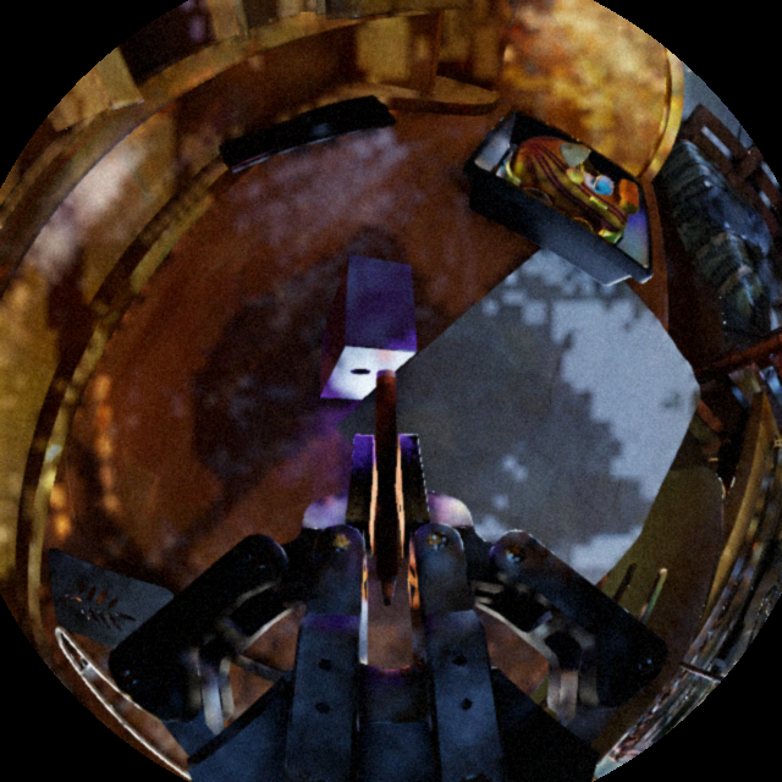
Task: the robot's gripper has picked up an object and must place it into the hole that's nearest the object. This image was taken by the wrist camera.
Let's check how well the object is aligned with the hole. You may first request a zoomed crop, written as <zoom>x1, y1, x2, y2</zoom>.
<zoom>320, 330, 460, 470</zoom>
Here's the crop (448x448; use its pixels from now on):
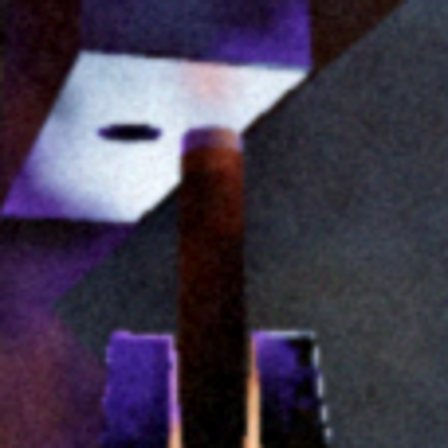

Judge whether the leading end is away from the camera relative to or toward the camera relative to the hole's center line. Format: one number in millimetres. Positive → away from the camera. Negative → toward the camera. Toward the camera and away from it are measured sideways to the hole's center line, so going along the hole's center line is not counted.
-6

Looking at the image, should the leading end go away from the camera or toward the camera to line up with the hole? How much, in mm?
Away, 6 mm

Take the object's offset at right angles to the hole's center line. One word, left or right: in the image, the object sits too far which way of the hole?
right

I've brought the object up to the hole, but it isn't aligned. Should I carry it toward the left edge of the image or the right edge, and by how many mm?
The left edge, 10 mm

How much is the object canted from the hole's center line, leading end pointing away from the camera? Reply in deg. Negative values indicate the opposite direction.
5

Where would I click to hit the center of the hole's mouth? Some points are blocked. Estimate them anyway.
[130, 133]

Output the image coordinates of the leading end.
[210, 135]

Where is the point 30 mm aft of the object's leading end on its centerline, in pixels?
[212, 371]

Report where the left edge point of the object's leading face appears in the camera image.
[180, 135]

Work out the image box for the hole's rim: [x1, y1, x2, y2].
[96, 123, 163, 142]

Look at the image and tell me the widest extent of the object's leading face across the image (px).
60 px

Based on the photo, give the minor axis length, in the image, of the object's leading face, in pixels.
22 px

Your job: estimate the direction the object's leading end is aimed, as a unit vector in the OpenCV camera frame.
[-0.01, -0.95, 0.32]

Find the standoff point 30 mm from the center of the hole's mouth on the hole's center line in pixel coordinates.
[131, 360]

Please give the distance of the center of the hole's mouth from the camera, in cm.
12.9 cm

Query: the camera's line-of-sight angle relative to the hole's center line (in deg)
73°

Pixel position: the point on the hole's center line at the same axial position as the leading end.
[130, 149]

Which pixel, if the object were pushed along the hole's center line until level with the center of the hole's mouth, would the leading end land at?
[210, 119]

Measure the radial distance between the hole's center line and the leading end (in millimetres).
12 mm
